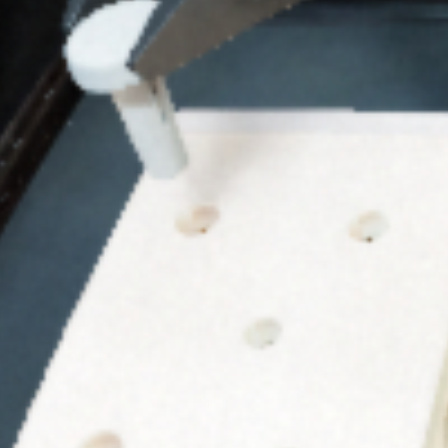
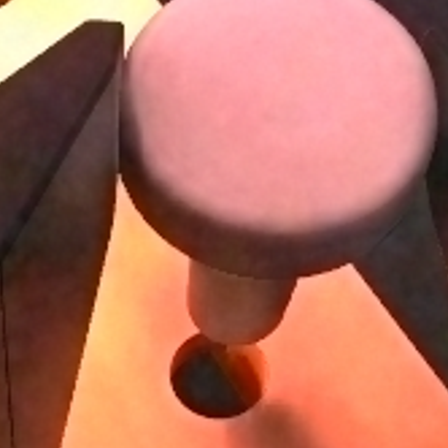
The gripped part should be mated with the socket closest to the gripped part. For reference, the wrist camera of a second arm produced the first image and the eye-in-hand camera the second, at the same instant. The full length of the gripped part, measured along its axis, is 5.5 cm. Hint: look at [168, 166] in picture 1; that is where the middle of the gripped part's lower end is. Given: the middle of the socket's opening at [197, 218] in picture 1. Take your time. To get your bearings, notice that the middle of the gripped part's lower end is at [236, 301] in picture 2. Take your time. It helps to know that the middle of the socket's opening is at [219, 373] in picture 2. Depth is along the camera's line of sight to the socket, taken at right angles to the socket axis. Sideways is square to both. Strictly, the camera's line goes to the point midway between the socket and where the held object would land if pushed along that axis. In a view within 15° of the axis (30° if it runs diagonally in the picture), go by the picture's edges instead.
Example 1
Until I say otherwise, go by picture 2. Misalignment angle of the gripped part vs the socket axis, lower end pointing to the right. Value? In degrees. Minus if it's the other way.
0

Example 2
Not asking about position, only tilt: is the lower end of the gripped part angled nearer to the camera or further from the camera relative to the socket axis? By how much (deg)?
1 degree nearer

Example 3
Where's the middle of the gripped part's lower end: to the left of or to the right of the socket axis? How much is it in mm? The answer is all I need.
0 mm

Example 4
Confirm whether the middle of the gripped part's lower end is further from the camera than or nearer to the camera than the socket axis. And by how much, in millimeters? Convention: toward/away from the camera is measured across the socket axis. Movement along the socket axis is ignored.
3 mm further
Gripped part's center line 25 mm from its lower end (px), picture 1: [145, 107]
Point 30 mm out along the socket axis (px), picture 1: [173, 151]
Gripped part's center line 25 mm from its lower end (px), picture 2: [253, 224]
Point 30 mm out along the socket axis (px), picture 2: [232, 309]
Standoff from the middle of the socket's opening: 26 mm
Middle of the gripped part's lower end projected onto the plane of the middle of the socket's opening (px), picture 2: [224, 357]
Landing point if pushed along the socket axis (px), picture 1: [189, 223]
